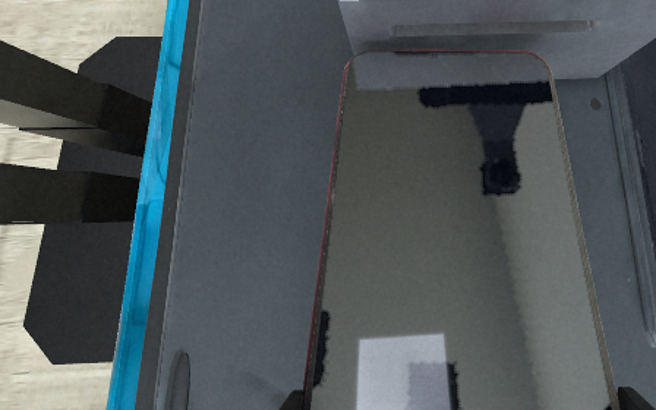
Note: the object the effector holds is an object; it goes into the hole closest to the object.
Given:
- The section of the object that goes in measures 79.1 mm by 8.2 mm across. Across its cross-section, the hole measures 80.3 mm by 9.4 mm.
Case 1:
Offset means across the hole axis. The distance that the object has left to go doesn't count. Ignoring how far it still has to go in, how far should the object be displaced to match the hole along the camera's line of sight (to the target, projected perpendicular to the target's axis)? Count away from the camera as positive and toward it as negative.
-4 mm
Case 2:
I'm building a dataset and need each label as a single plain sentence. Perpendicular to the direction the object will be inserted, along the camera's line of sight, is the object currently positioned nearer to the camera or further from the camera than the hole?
It is positioned further from the camera.
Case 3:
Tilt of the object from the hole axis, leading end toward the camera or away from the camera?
Away
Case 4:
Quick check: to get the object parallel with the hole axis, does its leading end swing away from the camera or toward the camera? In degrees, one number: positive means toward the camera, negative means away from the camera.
14
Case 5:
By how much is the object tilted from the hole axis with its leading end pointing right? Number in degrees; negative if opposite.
-1
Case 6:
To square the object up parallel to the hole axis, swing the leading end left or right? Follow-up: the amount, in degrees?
Right, 1 degree
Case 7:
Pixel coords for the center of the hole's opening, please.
[495, 28]
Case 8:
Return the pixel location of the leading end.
[446, 52]
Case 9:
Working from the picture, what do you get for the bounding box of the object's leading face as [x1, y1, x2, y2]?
[361, 46, 531, 58]
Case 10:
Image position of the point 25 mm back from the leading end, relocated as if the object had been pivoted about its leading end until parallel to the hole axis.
[451, 114]
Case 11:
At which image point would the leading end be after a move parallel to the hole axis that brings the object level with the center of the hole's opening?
[445, 39]
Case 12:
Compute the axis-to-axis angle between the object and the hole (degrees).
14 degrees
